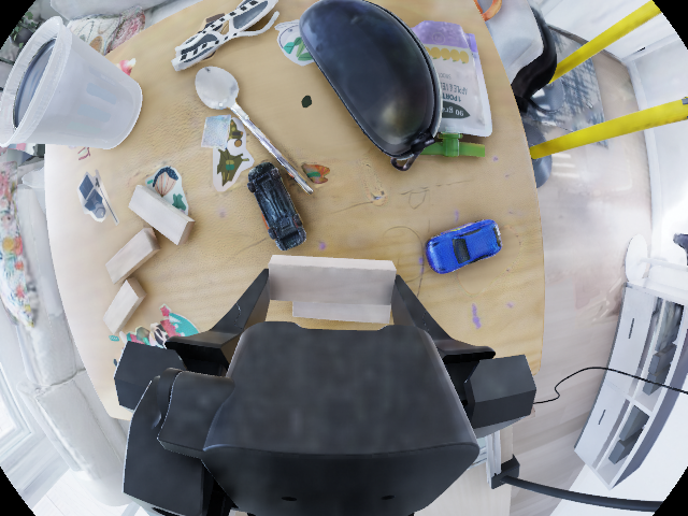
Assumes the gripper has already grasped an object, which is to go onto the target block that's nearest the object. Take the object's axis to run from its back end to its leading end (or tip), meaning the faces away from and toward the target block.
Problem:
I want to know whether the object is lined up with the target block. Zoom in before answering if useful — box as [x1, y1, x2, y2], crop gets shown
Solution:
[220, 150, 460, 390]
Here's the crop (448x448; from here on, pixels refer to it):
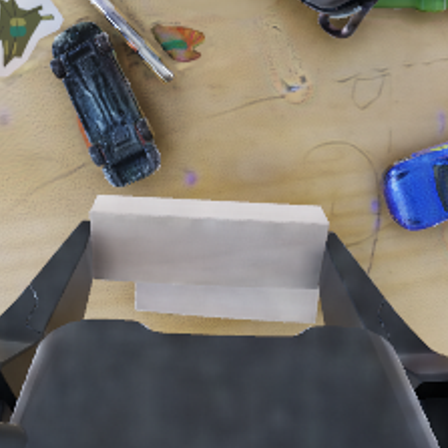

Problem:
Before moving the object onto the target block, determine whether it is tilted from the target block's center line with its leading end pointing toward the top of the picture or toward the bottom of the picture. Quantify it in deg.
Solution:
up, 15°

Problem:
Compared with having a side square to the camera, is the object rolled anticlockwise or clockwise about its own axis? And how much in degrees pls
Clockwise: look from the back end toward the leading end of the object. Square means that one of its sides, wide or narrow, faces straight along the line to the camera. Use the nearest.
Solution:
clockwise, 5°

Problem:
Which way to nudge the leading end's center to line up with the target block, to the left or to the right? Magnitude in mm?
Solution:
right, 6.1 mm

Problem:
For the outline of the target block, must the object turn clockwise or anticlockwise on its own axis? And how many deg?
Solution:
0°

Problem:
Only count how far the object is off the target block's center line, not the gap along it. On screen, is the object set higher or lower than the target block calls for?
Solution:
higher

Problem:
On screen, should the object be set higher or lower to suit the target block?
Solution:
lower

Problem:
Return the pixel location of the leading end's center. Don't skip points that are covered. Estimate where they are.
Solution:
[207, 233]

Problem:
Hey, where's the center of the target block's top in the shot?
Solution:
[227, 290]

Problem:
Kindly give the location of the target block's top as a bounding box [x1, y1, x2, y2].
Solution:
[134, 253, 323, 325]

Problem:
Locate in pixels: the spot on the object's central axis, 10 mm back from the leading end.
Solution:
[208, 247]

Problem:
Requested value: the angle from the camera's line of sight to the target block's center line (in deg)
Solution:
18°

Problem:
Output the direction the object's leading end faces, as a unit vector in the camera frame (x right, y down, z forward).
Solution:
[-0.05, -0.39, 0.92]

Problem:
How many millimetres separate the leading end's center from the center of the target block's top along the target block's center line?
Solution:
Hard to tell from this far: about 15 to 37 mm. A closer look would settle it.

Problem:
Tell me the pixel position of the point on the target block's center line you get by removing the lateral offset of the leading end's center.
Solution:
[225, 313]

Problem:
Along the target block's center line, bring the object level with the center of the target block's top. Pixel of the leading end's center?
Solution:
[211, 219]
